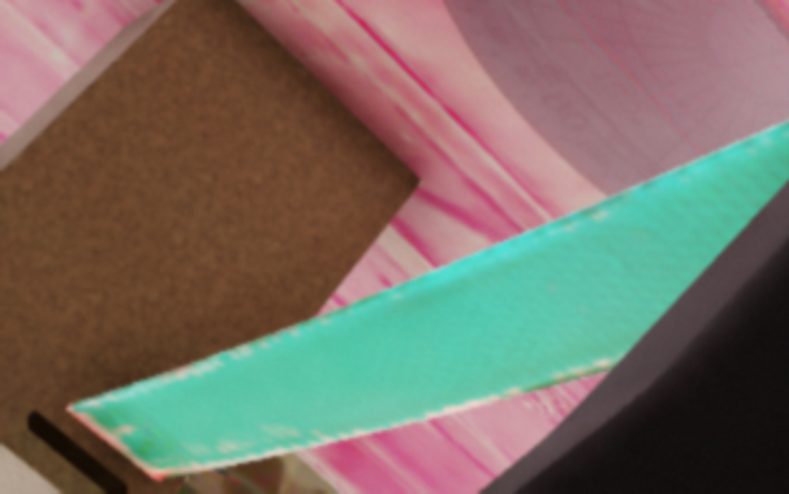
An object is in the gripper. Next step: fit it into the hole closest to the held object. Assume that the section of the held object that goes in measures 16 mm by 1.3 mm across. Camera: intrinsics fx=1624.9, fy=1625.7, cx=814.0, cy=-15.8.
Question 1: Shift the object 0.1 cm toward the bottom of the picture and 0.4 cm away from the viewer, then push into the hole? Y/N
No. That move goes the wrong way. Swing the object's tail end 4° toward the bottom of the picture, pivoting on its leading end. Shift the object 0.1 cm toward the bottom of the picture and 0.4 cm toward the viewer. Then push it straight in.
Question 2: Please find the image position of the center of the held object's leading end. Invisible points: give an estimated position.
(113, 442)
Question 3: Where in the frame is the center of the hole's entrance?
(78, 457)
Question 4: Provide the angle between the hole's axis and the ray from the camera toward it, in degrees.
18°
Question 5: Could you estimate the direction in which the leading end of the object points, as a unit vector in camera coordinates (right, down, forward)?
[-0.63, 0.32, 0.71]
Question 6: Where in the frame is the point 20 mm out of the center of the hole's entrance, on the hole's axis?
(134, 448)
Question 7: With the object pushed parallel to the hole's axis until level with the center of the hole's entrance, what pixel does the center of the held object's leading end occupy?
(107, 443)
